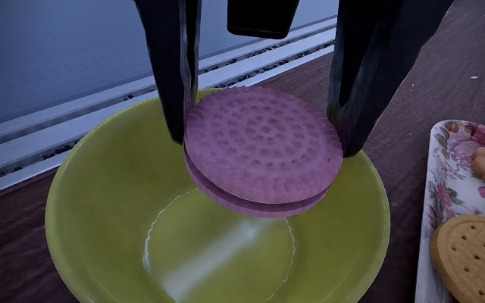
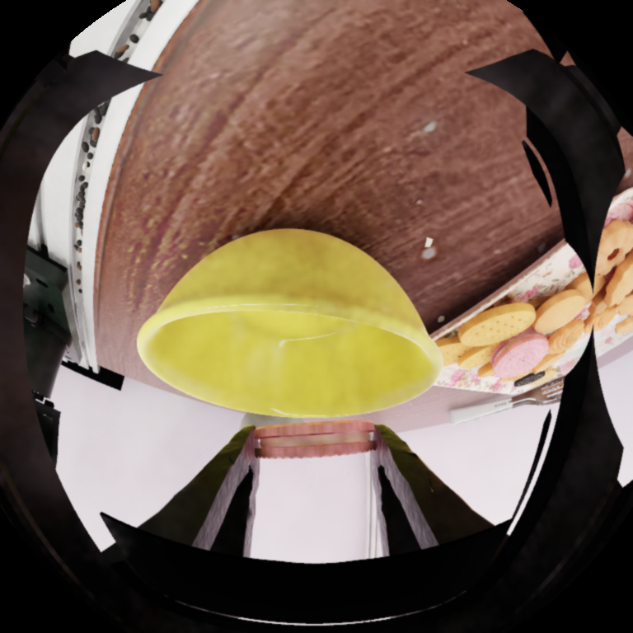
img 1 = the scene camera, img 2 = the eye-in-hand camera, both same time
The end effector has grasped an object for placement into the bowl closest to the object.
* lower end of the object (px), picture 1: (258, 156)
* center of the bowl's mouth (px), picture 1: (225, 168)
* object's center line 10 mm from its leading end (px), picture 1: (265, 133)
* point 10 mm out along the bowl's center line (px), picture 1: (226, 147)
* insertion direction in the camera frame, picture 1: [-0.07, 0.75, 0.66]
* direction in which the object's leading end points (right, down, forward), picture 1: [-0.16, 0.70, 0.69]
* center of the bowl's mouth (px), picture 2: (287, 391)
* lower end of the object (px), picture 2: (314, 428)
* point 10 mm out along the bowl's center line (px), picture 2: (285, 416)
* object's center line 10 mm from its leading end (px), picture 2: (315, 452)
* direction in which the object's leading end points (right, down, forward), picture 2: [-0.07, -0.86, 0.50]
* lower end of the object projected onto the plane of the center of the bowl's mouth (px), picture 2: (314, 396)
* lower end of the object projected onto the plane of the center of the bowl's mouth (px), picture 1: (254, 184)
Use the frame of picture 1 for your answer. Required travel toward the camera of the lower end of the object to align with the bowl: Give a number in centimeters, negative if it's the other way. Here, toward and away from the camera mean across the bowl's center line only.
-0.63
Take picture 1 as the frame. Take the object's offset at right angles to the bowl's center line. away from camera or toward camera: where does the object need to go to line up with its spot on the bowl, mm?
away from camera, 6.3 mm
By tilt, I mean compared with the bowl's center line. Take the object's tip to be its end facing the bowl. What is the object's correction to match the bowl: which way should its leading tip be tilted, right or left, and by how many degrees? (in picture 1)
Right, 5 degrees
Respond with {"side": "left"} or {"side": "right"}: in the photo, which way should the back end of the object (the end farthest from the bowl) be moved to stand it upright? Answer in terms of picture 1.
{"side": "left"}
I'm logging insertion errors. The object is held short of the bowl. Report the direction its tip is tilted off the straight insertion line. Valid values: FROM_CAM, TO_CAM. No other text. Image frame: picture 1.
FROM_CAM
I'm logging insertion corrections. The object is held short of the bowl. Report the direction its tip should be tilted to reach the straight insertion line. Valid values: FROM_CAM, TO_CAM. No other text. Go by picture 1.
TO_CAM
